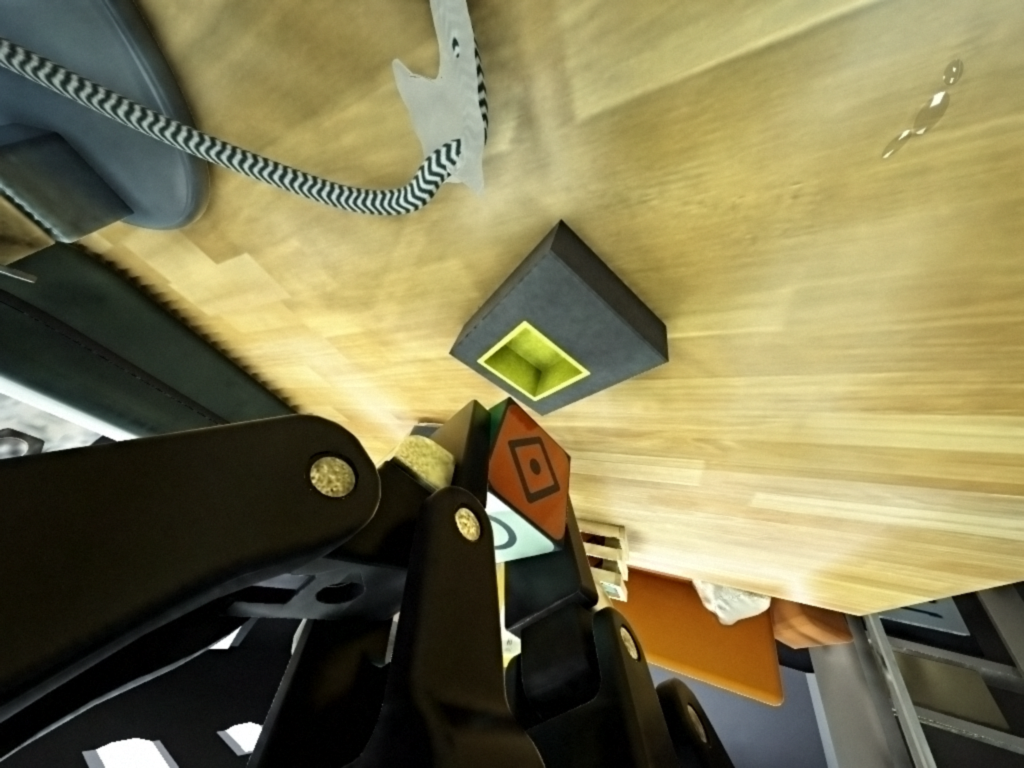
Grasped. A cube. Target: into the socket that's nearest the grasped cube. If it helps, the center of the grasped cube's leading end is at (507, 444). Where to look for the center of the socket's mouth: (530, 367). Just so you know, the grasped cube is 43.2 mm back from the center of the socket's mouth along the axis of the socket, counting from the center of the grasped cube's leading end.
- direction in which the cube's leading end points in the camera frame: [0.21, -0.58, 0.79]
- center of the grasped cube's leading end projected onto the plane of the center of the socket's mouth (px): (535, 351)
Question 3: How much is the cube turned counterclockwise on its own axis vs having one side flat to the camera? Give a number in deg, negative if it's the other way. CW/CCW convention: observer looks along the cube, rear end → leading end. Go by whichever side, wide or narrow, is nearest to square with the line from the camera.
-35.6
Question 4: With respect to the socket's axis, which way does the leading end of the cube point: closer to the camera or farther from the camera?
farther
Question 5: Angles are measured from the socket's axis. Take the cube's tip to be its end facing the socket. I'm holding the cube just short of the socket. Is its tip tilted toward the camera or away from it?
Away from the camera.
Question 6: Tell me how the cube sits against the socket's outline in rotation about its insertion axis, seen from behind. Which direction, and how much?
Clockwise, 6.4 degrees
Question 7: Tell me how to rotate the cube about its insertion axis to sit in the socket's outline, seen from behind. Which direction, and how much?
Counterclockwise, 6.4 degrees
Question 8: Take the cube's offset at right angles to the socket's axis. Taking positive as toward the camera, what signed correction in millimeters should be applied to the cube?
-10.4 mm
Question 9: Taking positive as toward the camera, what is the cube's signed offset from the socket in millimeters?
+10.4 mm
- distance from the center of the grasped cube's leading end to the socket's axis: 10.4 mm
